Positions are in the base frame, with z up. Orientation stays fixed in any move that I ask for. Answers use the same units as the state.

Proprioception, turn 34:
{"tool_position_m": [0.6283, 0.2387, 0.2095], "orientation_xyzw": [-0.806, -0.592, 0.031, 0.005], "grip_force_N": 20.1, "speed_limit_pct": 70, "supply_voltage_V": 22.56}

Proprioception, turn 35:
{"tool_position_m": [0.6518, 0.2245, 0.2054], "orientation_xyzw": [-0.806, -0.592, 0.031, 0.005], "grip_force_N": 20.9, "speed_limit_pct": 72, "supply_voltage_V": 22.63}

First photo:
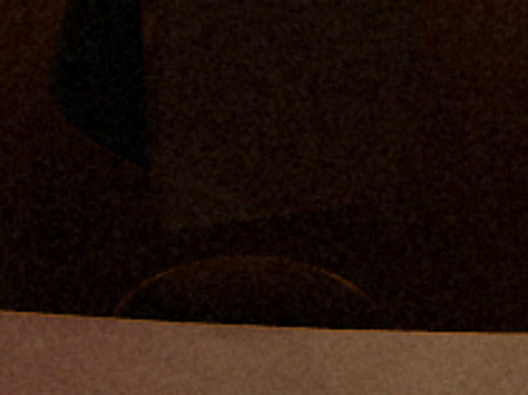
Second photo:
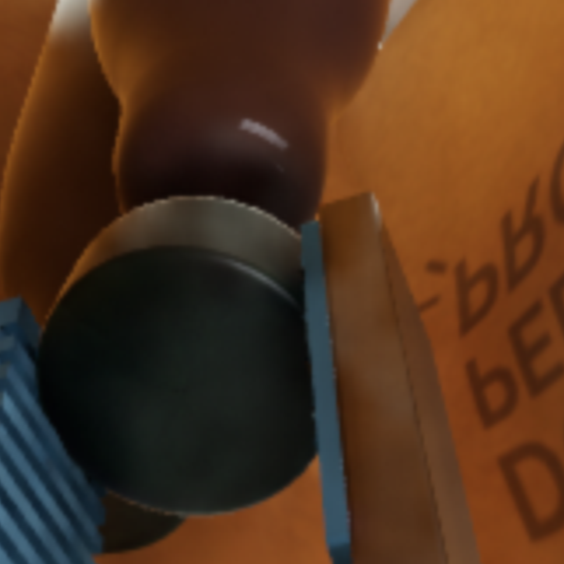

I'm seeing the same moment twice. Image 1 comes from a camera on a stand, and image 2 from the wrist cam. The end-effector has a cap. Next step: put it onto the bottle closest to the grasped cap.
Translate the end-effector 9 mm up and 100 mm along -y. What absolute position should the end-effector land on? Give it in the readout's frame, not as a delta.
[0.6518, 0.1245, 0.2144]
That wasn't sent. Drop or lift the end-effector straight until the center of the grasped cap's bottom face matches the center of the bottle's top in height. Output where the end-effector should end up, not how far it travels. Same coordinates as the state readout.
[0.6518, 0.2245, 0.1876]
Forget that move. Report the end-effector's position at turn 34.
[0.6283, 0.2387, 0.2095]
